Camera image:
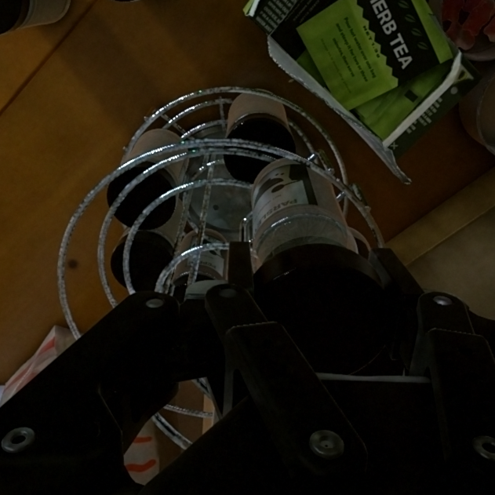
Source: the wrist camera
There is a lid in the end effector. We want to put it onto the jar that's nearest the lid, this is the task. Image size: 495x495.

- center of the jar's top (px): [305, 262]
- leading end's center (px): [313, 303]
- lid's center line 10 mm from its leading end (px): [317, 323]
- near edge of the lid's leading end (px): [301, 244]
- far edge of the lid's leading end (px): [323, 355]
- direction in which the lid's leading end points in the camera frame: [0.02, -0.49, 0.87]
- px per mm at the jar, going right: 2.4
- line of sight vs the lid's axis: 37°
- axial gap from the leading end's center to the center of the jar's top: 44.6 mm
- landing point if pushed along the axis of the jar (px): [300, 238]
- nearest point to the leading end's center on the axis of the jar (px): [318, 331]
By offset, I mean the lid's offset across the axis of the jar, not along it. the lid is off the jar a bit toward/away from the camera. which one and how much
toward, 11.4 mm
